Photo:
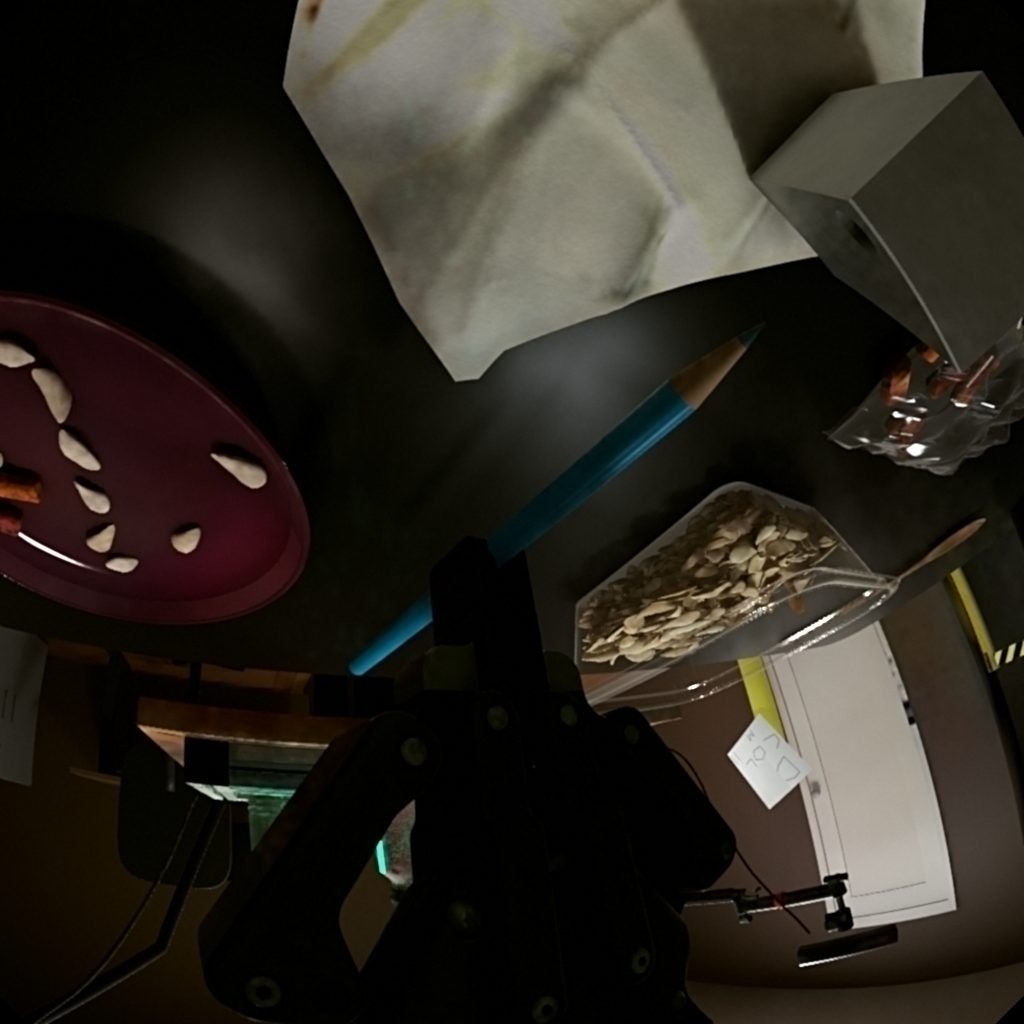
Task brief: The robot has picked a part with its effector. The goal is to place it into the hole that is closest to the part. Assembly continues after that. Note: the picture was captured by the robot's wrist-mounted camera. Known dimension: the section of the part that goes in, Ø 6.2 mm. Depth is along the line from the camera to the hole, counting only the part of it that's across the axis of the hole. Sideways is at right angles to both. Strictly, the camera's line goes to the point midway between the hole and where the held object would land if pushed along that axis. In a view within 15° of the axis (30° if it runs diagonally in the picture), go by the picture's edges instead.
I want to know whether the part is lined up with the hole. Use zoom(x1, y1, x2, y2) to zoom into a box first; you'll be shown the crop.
zoom(580, 120, 930, 470)
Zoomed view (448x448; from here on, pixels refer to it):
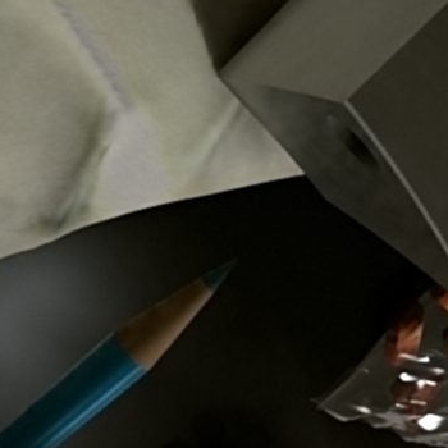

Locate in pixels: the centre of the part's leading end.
[239, 256]

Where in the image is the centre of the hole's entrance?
[354, 145]

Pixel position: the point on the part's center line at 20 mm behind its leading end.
[132, 349]

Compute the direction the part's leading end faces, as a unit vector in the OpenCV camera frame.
[0.58, -0.52, -0.62]

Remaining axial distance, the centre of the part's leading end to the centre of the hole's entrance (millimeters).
23 mm

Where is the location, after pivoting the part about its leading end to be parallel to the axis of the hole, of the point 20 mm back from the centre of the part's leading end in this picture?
[135, 352]

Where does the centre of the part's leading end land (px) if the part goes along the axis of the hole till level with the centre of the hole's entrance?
[358, 145]

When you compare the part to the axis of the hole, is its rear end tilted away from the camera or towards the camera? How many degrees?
1° towards

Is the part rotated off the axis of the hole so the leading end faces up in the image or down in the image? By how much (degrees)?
2° down

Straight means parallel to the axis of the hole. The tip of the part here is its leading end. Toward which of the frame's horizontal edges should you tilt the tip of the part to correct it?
Toward the top edge
